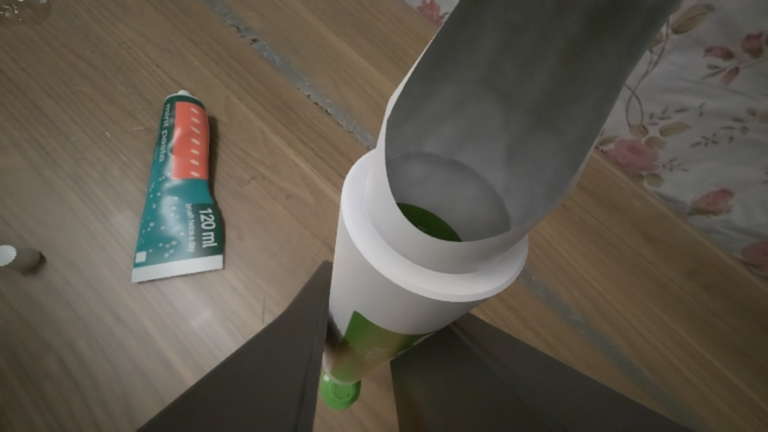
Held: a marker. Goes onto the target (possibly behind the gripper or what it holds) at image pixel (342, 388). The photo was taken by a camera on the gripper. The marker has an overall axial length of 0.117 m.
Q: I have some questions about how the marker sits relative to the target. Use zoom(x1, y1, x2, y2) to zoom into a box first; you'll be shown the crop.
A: zoom(260, 290, 400, 430)
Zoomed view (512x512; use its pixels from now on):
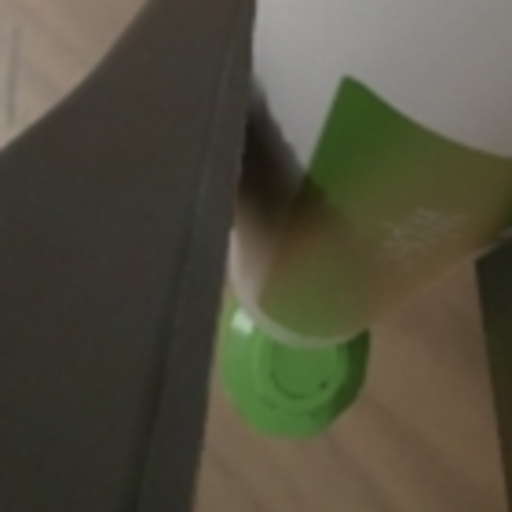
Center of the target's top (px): [303, 359]
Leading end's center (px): [317, 248]
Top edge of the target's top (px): [306, 300]
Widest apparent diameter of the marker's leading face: 194 px
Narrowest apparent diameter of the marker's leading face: 171 px
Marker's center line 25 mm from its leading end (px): [345, 200]
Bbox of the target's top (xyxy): [252, 302, 352, 418]
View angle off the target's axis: 8.5°
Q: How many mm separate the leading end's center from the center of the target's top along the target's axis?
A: Can't tell exactly when looking along the axis: about 9 to 23 mm. A side view would settle it.
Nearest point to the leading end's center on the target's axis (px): [313, 377]
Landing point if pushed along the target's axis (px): [307, 243]
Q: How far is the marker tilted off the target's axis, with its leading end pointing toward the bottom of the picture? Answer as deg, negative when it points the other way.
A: 10.0
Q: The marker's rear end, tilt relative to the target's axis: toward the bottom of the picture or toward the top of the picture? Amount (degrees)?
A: 10.0° up
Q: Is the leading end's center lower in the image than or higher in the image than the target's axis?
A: Higher
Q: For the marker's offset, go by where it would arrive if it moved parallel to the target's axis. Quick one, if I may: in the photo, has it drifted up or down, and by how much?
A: Up, 10.9 mm
